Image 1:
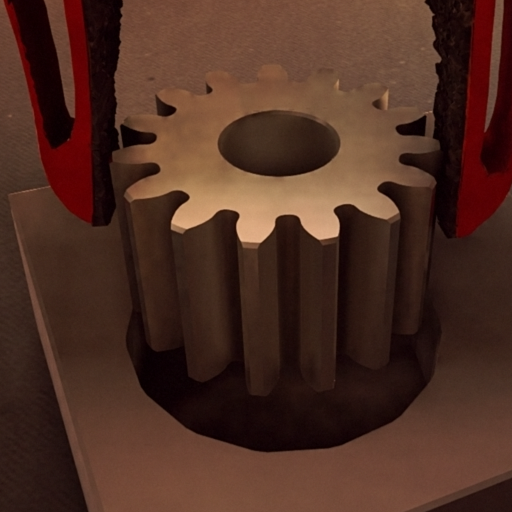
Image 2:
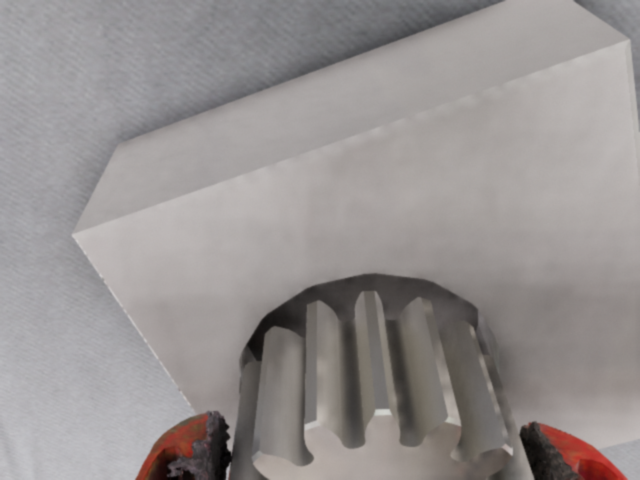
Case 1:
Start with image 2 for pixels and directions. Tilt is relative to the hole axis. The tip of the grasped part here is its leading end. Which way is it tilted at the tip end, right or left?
right
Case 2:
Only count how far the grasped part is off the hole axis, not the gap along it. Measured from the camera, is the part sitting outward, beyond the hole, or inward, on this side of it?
Inward
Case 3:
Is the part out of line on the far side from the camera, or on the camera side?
On the camera side, 2 mm.
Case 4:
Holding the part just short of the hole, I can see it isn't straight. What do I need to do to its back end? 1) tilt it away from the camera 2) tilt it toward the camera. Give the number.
1
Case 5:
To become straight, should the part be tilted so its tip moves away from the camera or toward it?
It should be tilted so its tip moves toward the camera.
